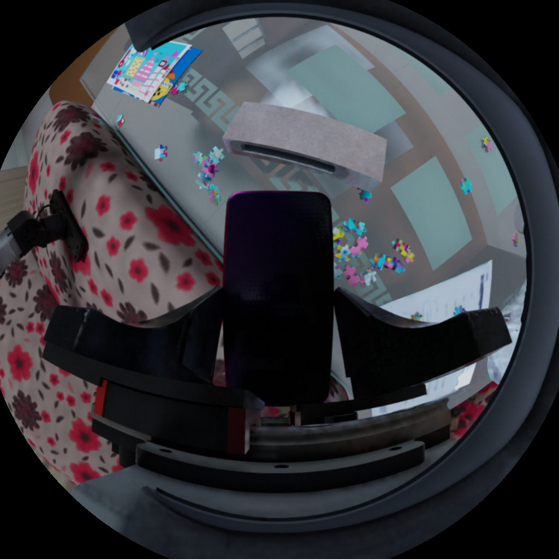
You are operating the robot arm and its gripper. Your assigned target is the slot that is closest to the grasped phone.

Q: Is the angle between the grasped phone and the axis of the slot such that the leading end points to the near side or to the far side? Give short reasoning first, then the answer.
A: If it were straight, the grasped phone would be seen about 66° from end-on
It's seen about 63° from end-on
Its rear end leans 66 - 63 = 3° to the near side, so its leading end points to the far side
Final answer: far side
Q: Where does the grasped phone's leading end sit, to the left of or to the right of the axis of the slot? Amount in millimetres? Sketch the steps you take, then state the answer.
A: Leading end at [279, 191], slot at [287, 156]
Gap along the axis ≈ 35.5 mm
Pushed straight in, it lands at [291, 157]
Its miss has a component of 4.8 px right
Scale that way ≈ 1.17 px/mm
Offset = 4.8 / 1.17 = 4.1 mm
Final answer: 4.1 mm right
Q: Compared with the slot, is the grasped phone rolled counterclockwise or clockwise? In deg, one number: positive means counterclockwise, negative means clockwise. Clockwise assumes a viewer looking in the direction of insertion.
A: -1
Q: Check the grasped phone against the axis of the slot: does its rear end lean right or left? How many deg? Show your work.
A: Leading end at [279, 191]
50 mm back along its center line: [278, 253]
If it were straight, that would be at [259, 250]
The difference has a component of 19.0 px right
At about 1.35 px/mm, that's 19.0 / 1.35 = 14.1 mm
Its rear end leans asin(14.1 / 50) = 16° that way, so its leading end points left
Final answer: 16 degrees right
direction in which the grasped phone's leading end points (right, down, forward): [0.01, -1.00, 0.04]
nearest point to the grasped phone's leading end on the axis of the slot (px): [274, 190]
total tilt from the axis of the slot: 17 degrees
